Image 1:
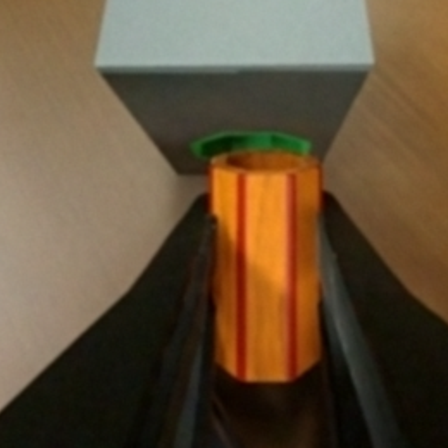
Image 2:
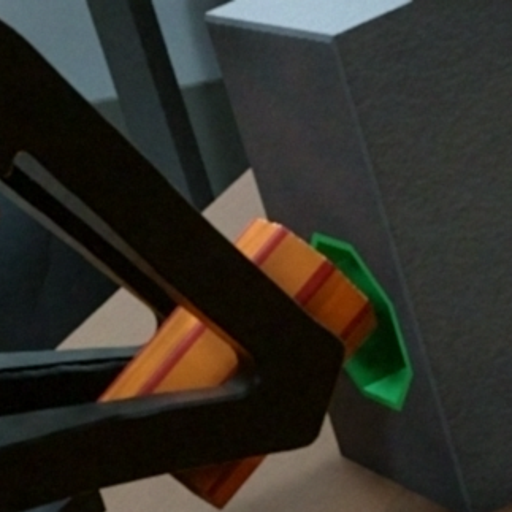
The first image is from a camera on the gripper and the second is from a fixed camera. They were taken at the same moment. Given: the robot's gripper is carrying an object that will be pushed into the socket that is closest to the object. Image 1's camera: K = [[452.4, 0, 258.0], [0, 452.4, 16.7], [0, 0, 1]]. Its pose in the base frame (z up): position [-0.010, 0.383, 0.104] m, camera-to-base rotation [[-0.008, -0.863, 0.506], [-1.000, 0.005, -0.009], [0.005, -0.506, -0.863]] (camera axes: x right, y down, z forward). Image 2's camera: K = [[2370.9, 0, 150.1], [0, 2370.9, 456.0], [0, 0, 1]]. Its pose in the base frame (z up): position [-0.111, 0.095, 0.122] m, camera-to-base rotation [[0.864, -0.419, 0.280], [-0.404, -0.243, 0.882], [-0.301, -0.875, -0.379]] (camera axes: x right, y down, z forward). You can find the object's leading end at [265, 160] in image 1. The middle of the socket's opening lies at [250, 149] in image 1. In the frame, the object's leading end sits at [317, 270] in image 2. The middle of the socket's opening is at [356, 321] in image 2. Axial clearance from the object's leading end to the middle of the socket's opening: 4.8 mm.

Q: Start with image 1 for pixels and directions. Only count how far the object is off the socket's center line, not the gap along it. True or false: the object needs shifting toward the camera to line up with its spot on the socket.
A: False

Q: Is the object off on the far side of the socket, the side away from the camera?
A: No

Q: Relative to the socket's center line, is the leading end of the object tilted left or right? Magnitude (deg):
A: 0 degrees

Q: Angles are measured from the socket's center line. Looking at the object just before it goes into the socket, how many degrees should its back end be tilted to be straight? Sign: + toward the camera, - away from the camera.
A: +26°

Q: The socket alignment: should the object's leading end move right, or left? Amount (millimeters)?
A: left, 3.1 mm

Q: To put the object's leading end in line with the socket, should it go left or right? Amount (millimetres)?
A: left, 3.1 mm
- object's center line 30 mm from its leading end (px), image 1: [265, 320]
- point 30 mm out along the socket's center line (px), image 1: [250, 310]
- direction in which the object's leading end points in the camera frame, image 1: [0.00, -1.00, 0.08]
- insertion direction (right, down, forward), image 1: [-0.01, -0.86, 0.51]
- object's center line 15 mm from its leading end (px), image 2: [247, 352]
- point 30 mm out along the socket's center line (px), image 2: [174, 409]
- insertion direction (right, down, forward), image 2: [0.86, -0.42, 0.28]
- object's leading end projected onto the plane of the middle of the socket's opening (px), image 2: [346, 256]
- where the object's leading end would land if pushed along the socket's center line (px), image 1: [265, 136]
